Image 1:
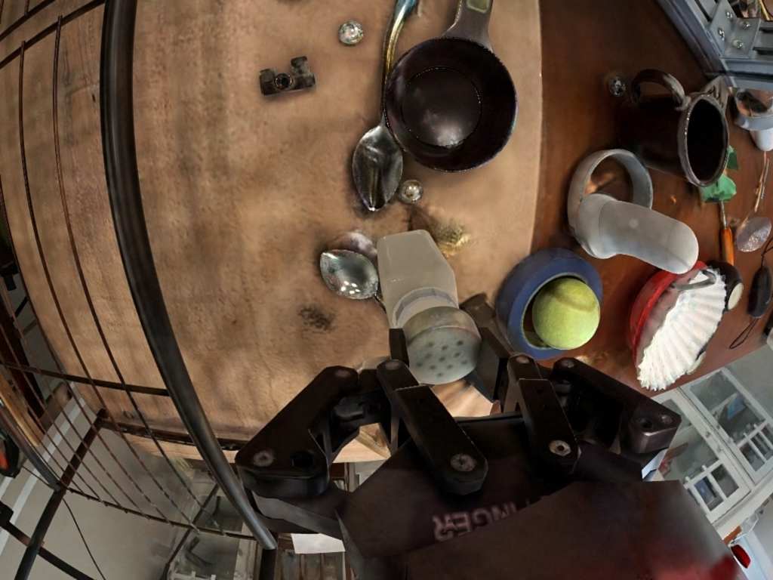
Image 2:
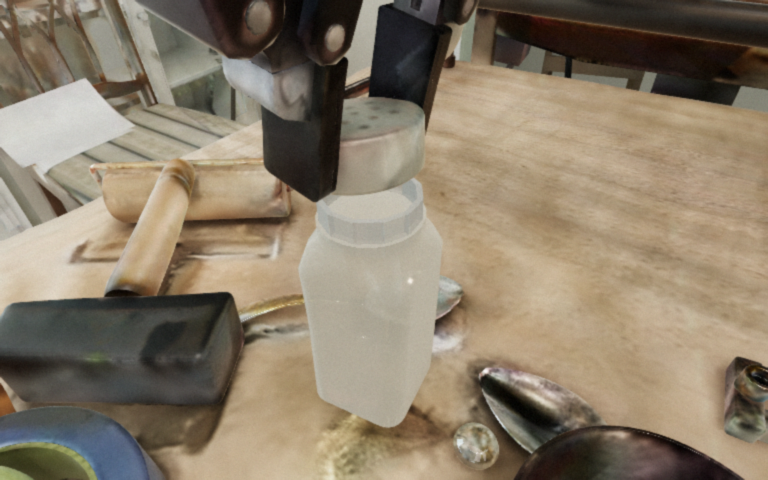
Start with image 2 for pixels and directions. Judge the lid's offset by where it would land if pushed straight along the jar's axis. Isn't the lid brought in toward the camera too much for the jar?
Yes

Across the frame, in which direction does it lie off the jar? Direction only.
left

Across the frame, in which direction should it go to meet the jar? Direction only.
right

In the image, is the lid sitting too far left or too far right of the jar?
Left

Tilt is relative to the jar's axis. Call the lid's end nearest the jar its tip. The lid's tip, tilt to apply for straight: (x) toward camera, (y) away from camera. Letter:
y

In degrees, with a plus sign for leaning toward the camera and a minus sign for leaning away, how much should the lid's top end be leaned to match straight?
+4°

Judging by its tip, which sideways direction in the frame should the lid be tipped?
Left

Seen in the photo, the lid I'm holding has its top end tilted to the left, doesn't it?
Yes

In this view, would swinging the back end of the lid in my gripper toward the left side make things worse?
Yes
